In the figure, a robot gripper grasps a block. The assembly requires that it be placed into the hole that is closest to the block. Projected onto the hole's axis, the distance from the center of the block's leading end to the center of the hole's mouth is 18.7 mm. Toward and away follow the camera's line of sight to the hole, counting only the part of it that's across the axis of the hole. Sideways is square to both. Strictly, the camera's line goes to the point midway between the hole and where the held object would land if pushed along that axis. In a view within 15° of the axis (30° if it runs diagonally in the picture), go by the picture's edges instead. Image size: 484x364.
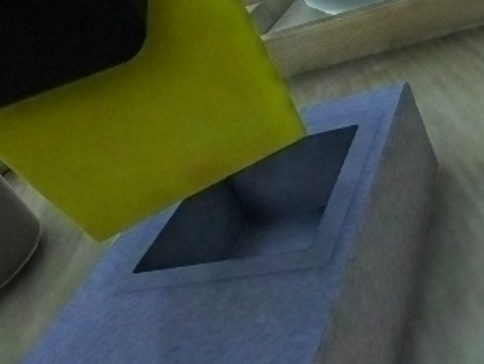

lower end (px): (180,118)
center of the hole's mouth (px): (252,194)
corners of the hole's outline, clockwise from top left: (212,157), (359,123), (309,248), (130,274)
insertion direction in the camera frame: [0.37, 0.78, 0.51]
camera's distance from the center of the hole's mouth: 10.2 cm
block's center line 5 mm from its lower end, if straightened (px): (161,89)
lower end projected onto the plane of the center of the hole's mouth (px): (239,214)
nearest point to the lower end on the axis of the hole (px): (196,100)
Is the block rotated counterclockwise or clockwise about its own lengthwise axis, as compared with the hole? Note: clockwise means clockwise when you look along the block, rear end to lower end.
counterclockwise
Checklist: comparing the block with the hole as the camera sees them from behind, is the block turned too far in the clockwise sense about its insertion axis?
No
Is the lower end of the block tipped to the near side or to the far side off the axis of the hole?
far side
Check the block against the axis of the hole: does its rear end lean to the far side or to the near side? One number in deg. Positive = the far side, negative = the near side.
-19
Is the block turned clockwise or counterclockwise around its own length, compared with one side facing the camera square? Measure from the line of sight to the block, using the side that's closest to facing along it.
clockwise
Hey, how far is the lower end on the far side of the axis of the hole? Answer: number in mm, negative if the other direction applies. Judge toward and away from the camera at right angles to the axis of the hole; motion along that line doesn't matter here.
-4
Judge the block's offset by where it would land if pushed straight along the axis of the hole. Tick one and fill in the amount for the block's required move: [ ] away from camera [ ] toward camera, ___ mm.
Away from camera, 4 mm
